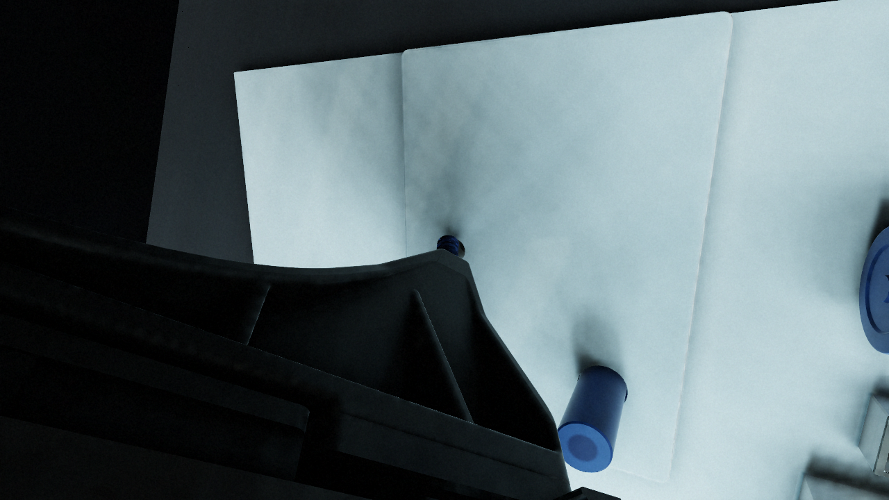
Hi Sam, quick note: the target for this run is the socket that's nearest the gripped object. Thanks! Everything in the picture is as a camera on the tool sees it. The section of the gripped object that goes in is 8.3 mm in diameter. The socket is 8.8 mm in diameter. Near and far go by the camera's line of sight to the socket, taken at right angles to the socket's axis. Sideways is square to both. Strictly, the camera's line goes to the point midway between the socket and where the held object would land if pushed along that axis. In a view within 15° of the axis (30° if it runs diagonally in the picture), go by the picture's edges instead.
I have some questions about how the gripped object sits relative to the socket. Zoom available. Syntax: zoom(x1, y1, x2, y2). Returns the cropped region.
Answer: zoom(410, 190, 510, 290)
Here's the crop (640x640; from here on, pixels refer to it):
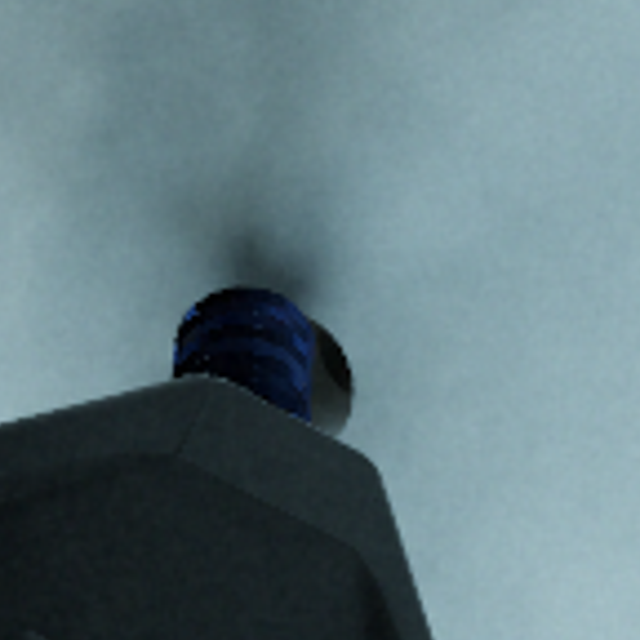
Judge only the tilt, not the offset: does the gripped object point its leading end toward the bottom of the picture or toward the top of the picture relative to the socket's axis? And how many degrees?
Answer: Up, 32°
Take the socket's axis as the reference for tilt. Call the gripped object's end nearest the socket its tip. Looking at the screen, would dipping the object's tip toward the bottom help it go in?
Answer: Yes
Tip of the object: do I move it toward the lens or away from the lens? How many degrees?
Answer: Toward the lens, 11°
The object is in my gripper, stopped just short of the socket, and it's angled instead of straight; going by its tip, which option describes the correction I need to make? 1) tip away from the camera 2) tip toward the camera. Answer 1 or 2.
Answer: 2
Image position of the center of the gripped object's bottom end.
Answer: (244, 340)
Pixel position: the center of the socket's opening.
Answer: (284, 384)
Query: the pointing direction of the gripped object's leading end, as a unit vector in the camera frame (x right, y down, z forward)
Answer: [0.05, -0.60, 0.80]
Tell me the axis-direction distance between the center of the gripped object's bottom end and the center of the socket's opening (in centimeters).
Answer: 0.42 cm
